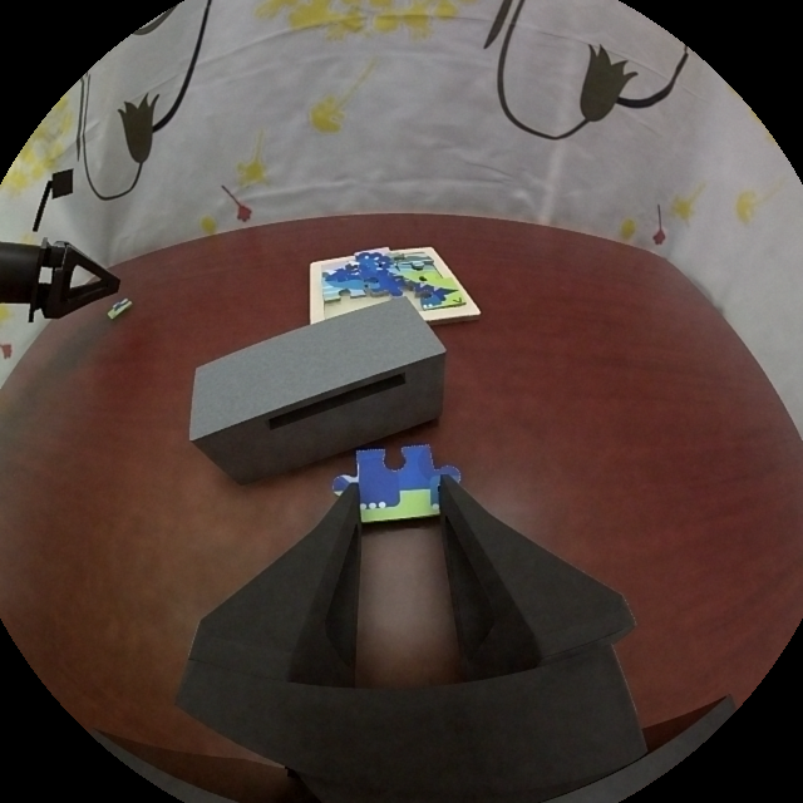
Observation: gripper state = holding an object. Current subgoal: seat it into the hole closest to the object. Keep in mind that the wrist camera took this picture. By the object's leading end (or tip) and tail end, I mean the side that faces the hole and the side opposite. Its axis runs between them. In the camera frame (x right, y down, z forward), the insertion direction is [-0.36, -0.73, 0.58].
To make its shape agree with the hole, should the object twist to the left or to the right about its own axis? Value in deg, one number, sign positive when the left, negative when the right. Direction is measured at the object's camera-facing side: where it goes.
6
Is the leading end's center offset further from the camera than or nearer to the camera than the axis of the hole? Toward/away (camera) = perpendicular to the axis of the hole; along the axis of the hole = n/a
Further
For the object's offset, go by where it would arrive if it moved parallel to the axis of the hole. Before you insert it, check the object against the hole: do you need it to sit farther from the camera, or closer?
Closer
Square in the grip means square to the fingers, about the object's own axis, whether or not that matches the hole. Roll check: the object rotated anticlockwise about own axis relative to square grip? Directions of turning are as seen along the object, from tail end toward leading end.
No
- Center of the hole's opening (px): (335, 401)
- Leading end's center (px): (392, 449)
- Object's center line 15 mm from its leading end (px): (397, 483)
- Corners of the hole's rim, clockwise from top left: (263, 421), (405, 371), (406, 383), (270, 430)
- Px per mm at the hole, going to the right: 2.8
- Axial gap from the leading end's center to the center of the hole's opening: 11.3 mm
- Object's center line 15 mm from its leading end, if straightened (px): (406, 481)
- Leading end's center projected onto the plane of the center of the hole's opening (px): (383, 427)
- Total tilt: 14°
